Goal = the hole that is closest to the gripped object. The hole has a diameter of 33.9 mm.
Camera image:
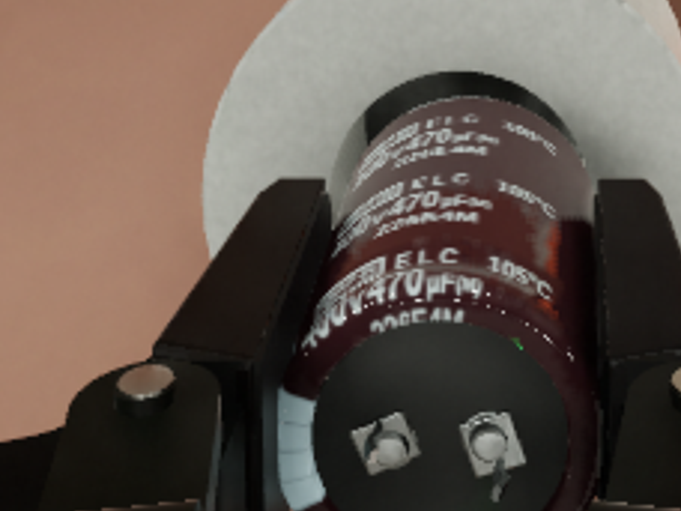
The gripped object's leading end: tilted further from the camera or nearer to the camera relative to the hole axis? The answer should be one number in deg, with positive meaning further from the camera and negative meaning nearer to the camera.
-4.0
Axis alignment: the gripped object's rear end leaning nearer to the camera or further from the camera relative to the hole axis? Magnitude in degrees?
further, 4.0 deg
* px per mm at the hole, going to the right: 7.7
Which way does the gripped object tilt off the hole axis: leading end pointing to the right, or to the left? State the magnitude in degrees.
left, 1.4 deg
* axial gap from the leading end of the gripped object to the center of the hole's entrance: 5.6 mm
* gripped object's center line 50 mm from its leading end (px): [435, 469]
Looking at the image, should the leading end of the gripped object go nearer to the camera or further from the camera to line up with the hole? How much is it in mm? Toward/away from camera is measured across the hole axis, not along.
further, 0.7 mm
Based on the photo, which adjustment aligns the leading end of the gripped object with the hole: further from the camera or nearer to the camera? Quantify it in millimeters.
further, 0.7 mm
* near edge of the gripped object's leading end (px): [495, 95]
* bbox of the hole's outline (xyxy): [330, 71, 589, 325]
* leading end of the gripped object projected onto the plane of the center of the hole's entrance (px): [474, 196]
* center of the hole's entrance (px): [459, 198]
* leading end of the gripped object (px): [471, 213]
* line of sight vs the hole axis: 21.8 deg
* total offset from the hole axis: 2.0 mm
